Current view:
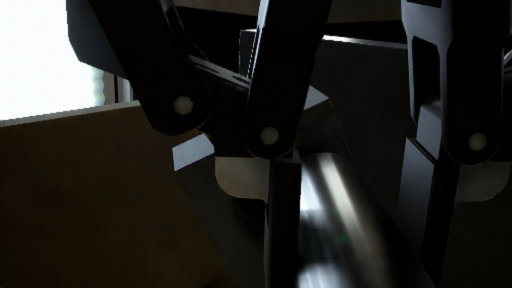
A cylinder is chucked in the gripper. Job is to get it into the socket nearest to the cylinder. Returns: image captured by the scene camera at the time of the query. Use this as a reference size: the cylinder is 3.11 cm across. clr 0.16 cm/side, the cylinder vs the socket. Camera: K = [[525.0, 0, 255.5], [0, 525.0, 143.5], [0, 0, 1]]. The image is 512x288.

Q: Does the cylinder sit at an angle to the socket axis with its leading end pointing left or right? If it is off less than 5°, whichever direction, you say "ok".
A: right

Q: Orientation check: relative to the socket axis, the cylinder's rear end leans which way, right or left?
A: left

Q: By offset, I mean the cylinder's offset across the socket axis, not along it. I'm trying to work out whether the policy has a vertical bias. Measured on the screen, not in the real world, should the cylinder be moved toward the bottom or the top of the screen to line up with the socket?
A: Bottom
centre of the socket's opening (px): [289, 200]
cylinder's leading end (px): [323, 196]
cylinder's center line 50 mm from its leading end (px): [354, 280]
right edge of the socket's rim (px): [337, 196]
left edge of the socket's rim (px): [239, 203]
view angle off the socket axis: 27°
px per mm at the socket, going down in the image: 2.7
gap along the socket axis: 7.5 mm
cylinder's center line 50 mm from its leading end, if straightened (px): [386, 276]
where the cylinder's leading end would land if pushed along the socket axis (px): [317, 188]
